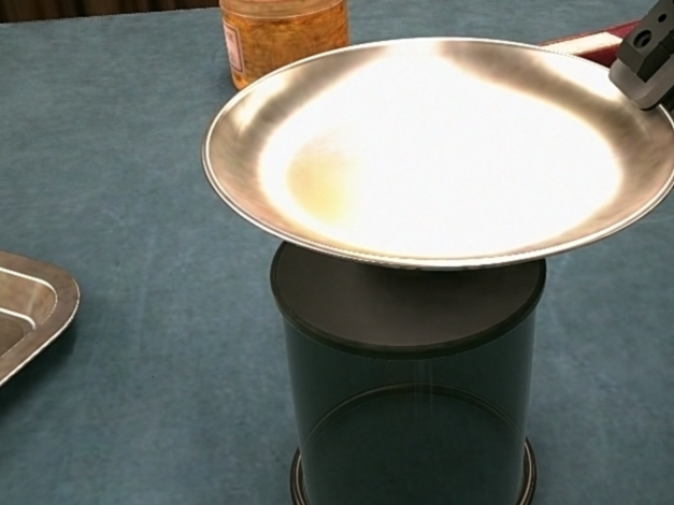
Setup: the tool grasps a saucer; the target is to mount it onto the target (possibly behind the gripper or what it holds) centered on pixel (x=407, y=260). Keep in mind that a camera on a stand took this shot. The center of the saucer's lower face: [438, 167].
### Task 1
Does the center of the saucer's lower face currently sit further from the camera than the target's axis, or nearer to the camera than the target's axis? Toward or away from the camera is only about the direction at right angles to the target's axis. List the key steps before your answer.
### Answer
Leading end at [438, 167], target at [407, 260]
Gap along the axis ≈ 22.5 mm
Pushed straight on, it lands at [439, 229]
Its miss has a component of 30.2 px further from the camera
Scale that way ≈ 1.77 px/mm
Offset = 30.2 / 1.77 = 17.1 mm
=> Further
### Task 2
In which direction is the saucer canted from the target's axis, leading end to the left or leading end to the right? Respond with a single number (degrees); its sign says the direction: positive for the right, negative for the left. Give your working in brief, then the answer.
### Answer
Leading end at [438, 167]
10 mm back along its center line: [439, 138]
If it were straight, that would be at [438, 138]
The difference has a component of 0.4 px to the right
At about 3.35 px/mm, that's 0.4 / 3.35 = 0.1 mm
Its top leans asin(0.1 / 10) = 1° that way, so its leading end points to the left
=> -1
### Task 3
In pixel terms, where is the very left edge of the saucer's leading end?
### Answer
[263, 171]
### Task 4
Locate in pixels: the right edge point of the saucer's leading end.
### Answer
[617, 164]
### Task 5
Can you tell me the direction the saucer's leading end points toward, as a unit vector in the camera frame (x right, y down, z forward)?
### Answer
[0.04, 0.79, 0.61]
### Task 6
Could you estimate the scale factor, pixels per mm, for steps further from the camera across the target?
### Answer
1.9
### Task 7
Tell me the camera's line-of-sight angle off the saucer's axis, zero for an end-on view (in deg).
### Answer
61
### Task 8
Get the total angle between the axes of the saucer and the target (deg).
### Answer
1
